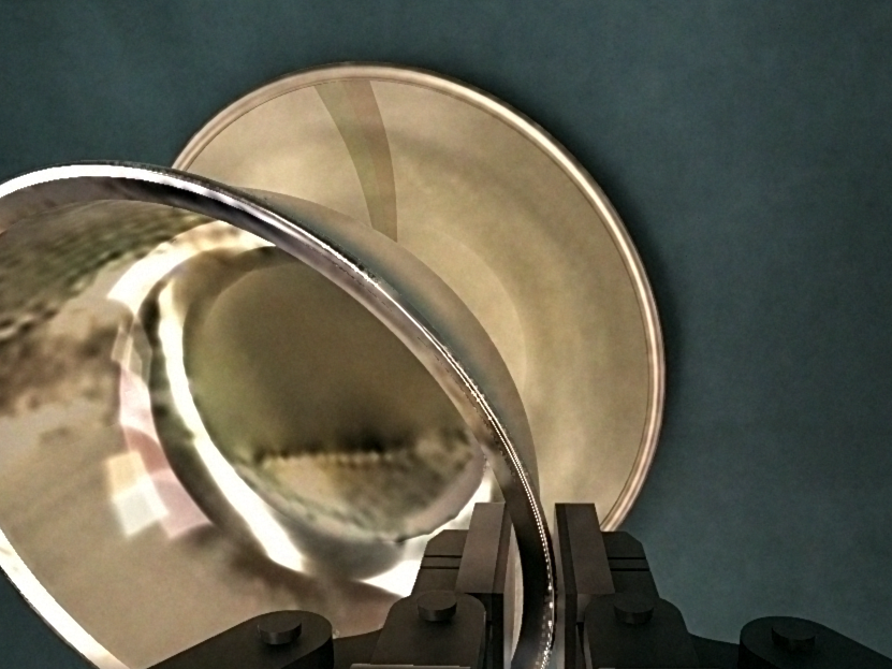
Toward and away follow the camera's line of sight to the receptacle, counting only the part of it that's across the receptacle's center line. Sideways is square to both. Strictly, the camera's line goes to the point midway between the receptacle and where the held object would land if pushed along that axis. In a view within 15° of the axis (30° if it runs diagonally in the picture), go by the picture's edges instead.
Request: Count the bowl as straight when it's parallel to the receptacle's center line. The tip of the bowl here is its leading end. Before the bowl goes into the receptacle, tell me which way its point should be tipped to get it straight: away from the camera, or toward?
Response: Away
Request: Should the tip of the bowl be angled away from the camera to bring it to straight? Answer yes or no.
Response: yes
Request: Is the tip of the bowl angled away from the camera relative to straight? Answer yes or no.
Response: no
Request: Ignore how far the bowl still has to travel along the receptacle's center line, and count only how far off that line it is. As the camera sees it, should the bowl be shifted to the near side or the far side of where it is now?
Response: the near side
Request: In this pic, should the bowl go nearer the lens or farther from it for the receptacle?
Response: Nearer
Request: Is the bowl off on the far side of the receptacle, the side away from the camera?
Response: Yes
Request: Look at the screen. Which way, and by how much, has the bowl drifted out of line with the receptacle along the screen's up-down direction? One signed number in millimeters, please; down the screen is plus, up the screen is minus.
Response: +0.8 mm
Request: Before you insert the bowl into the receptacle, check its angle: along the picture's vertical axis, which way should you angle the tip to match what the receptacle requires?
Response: Down
